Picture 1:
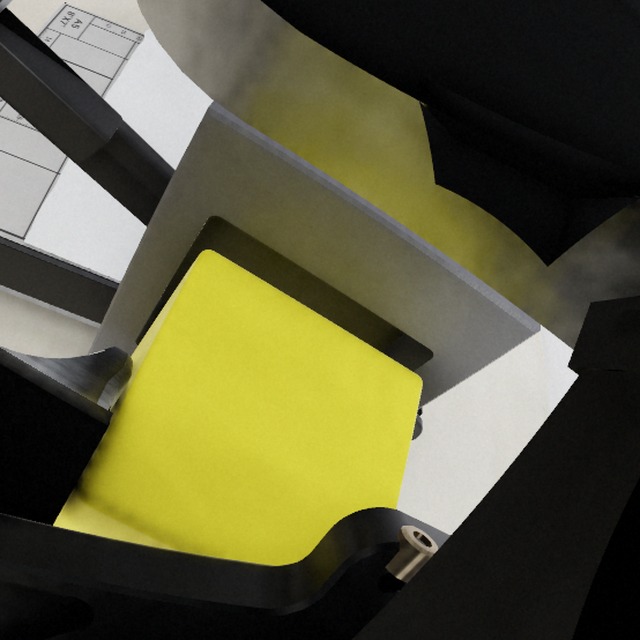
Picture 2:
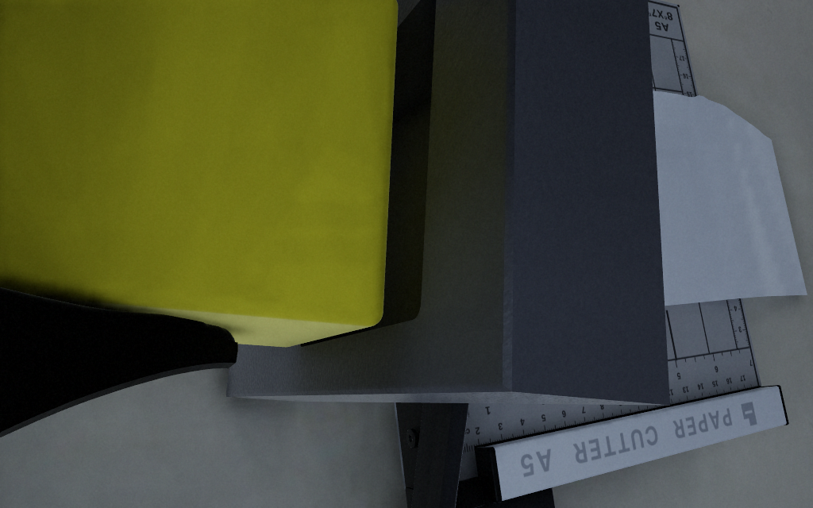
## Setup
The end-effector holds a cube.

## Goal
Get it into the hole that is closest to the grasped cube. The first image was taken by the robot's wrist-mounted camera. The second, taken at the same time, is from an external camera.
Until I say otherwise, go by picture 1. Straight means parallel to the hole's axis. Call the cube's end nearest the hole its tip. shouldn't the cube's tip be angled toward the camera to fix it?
no
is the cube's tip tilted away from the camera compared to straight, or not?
no
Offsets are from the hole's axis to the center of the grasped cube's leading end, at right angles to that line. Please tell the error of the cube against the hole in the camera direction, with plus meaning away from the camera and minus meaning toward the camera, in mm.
+4 mm
